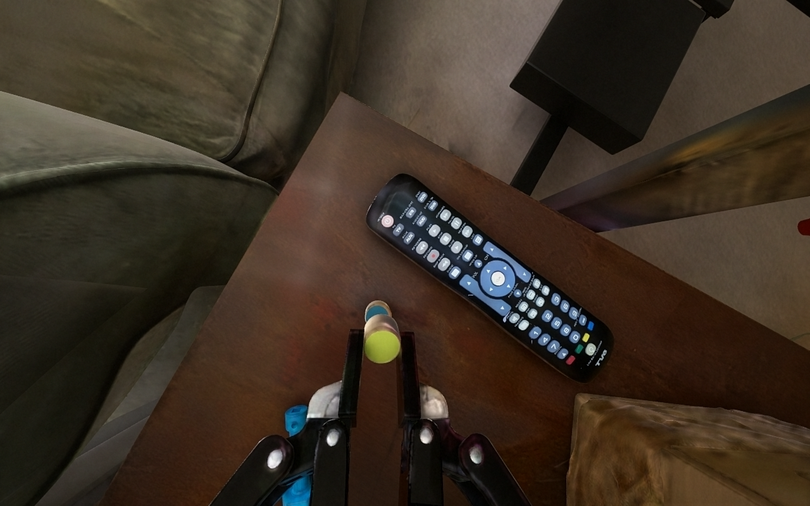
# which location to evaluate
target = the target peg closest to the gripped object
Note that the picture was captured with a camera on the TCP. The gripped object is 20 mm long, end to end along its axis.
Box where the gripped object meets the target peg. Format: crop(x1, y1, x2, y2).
crop(320, 250, 420, 350)
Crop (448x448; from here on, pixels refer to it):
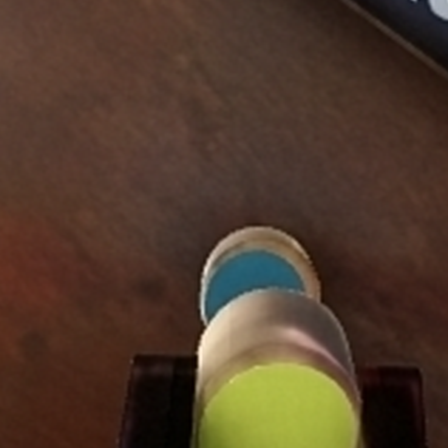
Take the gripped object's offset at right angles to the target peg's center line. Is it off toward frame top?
No
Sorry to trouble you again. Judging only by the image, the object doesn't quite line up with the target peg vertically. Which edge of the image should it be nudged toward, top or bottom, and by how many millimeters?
Top, 1.7 mm
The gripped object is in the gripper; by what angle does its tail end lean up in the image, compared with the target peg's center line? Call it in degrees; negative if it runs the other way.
-11
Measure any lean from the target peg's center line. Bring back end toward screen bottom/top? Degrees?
Toward screen top, 11°
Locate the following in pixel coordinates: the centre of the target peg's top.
x=261, y=299
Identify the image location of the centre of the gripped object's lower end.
x=273, y=358
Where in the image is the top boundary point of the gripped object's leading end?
x=274, y=285
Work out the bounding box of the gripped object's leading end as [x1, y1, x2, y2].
[197, 285, 348, 429]
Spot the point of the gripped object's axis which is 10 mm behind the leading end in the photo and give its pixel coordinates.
x=275, y=393
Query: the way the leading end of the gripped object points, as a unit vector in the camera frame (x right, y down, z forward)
[-0.12, -0.11, 0.99]
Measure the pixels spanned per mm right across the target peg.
6.7
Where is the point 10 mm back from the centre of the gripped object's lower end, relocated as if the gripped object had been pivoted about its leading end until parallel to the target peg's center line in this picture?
x=276, y=376
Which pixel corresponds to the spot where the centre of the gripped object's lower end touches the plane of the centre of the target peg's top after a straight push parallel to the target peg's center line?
x=264, y=310
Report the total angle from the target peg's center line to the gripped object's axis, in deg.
11
